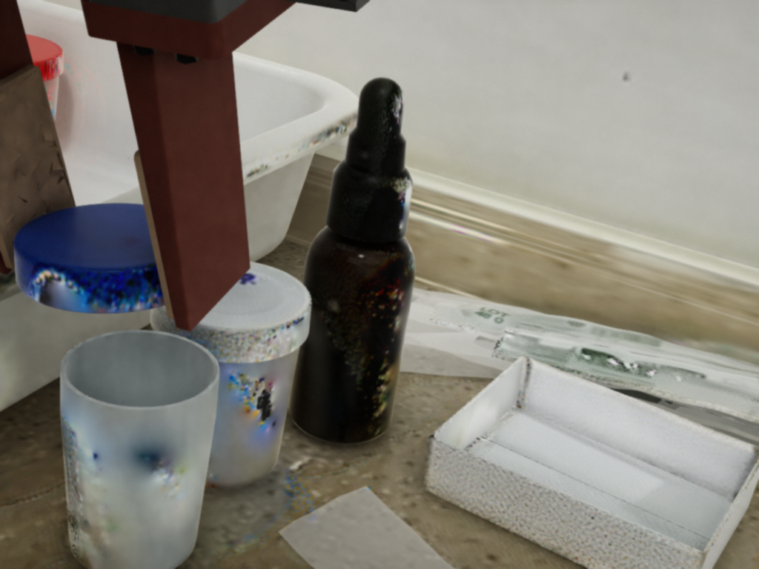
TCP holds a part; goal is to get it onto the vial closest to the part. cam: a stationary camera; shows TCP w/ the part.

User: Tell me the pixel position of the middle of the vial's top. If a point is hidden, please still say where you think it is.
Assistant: [141, 366]
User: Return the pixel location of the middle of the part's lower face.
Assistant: [114, 274]
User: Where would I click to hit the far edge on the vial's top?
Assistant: [141, 328]
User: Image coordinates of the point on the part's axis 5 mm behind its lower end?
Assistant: [113, 252]
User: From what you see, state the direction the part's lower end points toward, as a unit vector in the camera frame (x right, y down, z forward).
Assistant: [-0.06, 0.91, 0.40]
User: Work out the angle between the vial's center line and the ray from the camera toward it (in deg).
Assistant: 59.5°
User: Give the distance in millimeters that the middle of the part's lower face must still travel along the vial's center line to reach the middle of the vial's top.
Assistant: 27 mm
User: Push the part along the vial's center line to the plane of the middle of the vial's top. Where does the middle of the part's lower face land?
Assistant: [110, 381]
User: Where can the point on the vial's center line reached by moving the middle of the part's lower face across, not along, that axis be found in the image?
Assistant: [146, 261]
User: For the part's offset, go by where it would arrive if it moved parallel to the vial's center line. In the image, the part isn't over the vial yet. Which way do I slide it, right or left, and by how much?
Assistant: Right, 7 mm
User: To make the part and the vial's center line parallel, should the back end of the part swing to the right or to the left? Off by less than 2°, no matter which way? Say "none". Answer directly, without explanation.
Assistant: right
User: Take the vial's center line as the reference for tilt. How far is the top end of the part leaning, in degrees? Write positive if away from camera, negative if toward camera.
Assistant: +2.3°
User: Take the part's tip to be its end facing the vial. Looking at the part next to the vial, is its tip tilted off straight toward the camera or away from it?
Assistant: Its tip is tilted off toward the camera.
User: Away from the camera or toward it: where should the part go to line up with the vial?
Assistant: Away from it
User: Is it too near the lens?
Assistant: Yes
